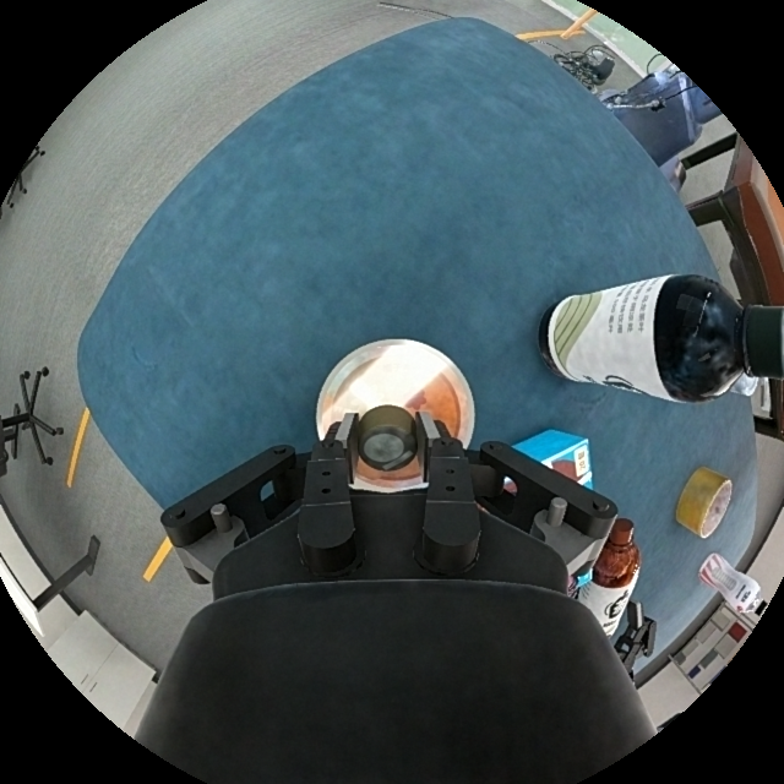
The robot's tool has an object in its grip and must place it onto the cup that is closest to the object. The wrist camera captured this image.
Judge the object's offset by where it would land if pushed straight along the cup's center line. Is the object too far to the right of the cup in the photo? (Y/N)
N

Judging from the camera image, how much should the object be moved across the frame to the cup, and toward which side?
4.6 mm toward the right

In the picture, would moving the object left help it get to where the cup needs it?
No

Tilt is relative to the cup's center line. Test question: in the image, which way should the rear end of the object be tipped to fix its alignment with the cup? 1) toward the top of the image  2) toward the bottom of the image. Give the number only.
1

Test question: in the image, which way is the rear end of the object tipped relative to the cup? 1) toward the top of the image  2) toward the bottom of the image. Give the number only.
2
